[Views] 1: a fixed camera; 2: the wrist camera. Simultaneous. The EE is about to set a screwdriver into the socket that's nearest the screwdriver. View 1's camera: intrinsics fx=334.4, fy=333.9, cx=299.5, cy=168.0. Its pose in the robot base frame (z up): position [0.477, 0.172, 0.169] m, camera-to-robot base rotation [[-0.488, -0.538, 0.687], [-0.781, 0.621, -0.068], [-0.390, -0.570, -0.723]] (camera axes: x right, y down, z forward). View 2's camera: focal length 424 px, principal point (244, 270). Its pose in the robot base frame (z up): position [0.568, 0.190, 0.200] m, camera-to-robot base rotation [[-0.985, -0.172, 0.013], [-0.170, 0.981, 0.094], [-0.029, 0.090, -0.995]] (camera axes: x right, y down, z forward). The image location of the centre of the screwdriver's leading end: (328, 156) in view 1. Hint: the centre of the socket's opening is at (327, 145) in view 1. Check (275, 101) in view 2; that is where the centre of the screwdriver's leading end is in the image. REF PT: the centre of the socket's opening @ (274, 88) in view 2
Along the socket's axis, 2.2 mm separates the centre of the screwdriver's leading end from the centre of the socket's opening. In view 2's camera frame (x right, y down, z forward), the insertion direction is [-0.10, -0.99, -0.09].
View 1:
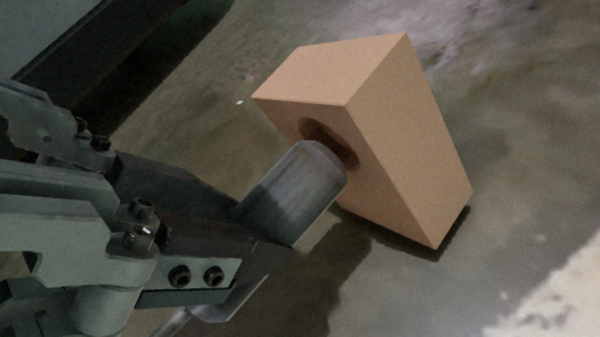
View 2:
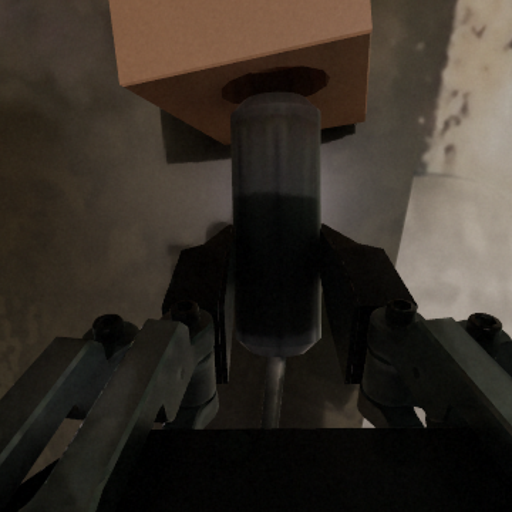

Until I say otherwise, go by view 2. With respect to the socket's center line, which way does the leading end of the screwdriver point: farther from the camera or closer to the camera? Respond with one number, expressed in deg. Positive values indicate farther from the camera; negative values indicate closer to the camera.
-1
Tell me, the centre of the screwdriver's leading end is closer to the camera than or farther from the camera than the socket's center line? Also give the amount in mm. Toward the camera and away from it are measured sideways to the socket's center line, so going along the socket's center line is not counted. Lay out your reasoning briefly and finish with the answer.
View 2: leading end at (275, 101), socket at (274, 88)
View 1: leading end at (328, 156), socket at (327, 145)
Let g be the gap along the axis, d the offset away from view 2's camera, and s the offset to the right in view 2
s ≈ -0.1 mm
In view 2 it looks 3.6 mm out along the axis: 0.95 g + 0.3 d = 3.6
In view 1 it looks 3.4 mm across the axis (right is positive): 0.7 d + 0.71 s = 3.4
Solving: g = 2.2 mm, d = 5.0 mm
Answer: farther, 5.0 mm
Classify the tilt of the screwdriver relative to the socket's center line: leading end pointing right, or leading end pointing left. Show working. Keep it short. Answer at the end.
Leading end at (275, 101)
50 mm back along its center line: (274, 264)
If it were straight, that would be at (291, 264)
The difference has a component of 16.4 px left
At about 3.18 px/mm, that's 16.4 / 3.18 = 5.2 mm
Its back end leans asin(5.2 / 50) = 6° that way, so its leading end points right
Answer: right
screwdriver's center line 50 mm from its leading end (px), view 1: (244, 247)
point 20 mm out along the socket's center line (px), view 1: (297, 182)
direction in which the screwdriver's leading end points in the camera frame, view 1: [0.68, -0.71, 0.17]
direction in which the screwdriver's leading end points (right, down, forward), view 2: [0.00, -0.99, -0.11]
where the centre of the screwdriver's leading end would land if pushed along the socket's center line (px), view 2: (274, 93)
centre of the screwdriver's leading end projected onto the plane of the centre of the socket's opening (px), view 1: (332, 152)
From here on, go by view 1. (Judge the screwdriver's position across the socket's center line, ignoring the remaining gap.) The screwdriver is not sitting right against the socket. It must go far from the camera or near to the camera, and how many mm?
Near to the camera, by 3.6 mm.
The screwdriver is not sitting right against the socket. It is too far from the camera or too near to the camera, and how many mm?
Too far from the camera, by 3.6 mm.
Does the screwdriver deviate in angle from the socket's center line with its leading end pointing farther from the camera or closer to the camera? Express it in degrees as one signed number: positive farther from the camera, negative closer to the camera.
-5
